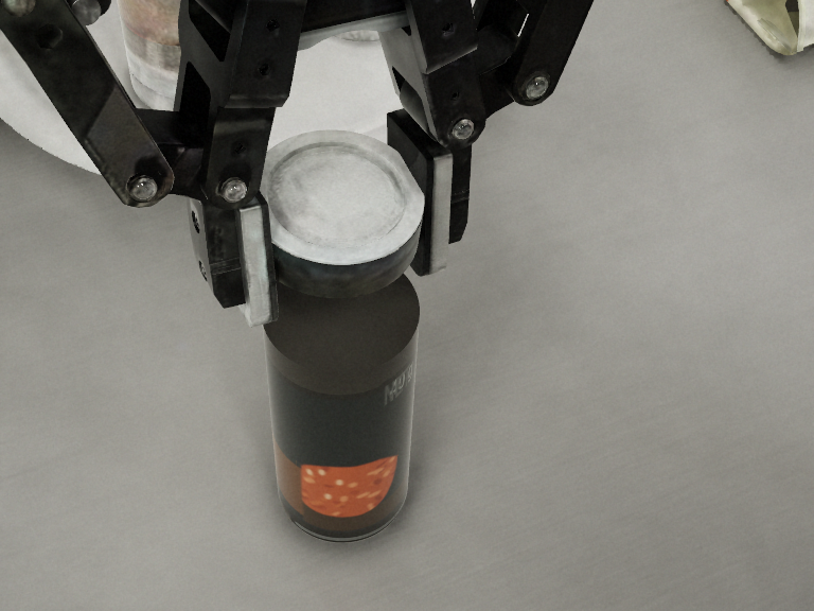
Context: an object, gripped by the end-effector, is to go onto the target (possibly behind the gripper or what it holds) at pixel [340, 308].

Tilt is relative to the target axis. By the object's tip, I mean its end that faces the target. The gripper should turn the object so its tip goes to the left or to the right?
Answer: So the tip goes to the right.
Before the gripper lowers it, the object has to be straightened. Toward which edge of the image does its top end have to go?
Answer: Left
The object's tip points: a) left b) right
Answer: a
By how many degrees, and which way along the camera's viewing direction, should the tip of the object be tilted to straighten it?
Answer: 2° toward the camera
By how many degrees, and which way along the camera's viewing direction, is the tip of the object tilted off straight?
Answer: 2° away from the camera
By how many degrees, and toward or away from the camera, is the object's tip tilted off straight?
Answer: 2 degrees, away from the camera.
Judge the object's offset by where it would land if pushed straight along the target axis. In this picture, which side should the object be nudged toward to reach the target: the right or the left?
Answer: It should be nudged toward the right.
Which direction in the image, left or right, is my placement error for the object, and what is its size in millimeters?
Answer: Left, 1.6 mm
